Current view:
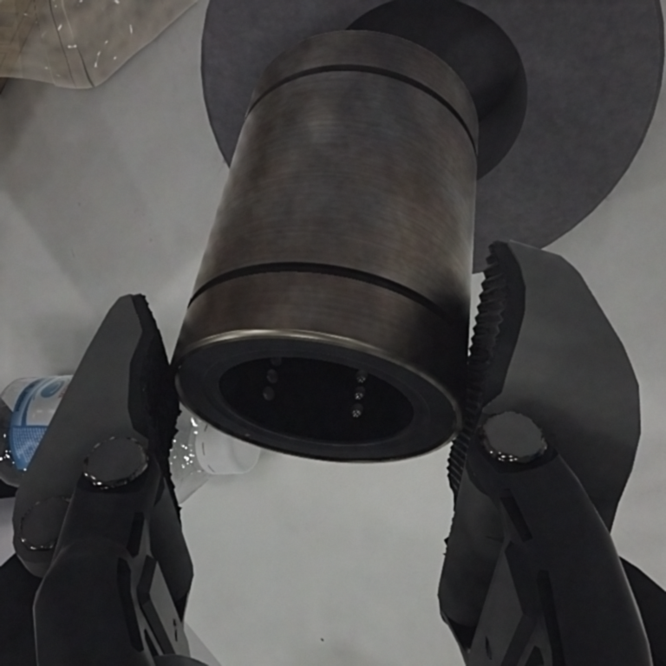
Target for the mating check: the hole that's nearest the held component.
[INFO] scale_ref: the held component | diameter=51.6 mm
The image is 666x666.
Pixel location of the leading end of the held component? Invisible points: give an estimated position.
(362, 131)
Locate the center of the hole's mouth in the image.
(419, 107)
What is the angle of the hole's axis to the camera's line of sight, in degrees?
26
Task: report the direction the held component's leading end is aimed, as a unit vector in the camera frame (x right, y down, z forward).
[0.14, -0.85, 0.50]
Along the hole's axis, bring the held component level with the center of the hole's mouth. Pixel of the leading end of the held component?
(372, 87)
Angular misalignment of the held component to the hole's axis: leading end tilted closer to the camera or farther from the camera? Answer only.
Closer
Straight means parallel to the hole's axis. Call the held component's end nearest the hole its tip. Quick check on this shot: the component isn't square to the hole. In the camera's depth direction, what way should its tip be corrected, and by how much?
Away from the camera, 15°
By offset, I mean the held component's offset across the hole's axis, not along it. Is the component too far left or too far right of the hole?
left
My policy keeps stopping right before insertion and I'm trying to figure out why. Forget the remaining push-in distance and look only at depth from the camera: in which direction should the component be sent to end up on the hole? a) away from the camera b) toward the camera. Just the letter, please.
a
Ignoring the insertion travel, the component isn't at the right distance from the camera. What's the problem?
It's too close to the camera.
